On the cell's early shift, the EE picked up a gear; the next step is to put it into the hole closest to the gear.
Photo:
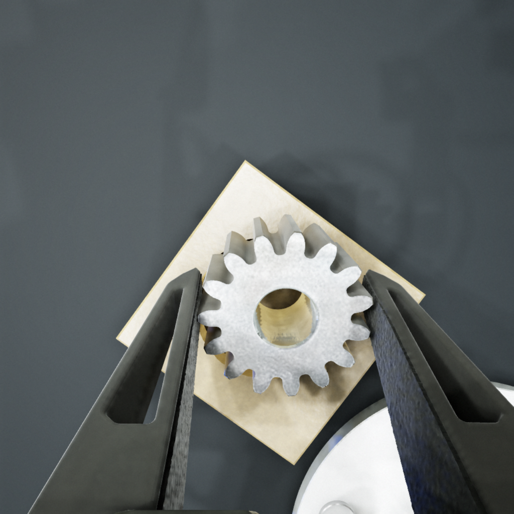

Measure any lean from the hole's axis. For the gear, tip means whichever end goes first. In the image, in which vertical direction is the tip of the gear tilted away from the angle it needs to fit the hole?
Up
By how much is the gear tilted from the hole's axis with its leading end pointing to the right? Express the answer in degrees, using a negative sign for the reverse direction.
-1
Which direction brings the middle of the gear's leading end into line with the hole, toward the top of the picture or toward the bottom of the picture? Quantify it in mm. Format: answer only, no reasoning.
8 mm down
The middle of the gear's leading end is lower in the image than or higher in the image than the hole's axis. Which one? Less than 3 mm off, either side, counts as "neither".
higher
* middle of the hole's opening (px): [267, 308]
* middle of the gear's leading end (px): [277, 285]
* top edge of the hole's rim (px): [267, 236]
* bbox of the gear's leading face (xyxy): [206, 215, 348, 350]
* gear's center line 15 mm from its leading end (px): [282, 303]
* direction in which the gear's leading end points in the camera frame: [-0.03, -0.25, 0.97]
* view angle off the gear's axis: 19 degrees
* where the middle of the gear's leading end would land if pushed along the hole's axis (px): [276, 282]
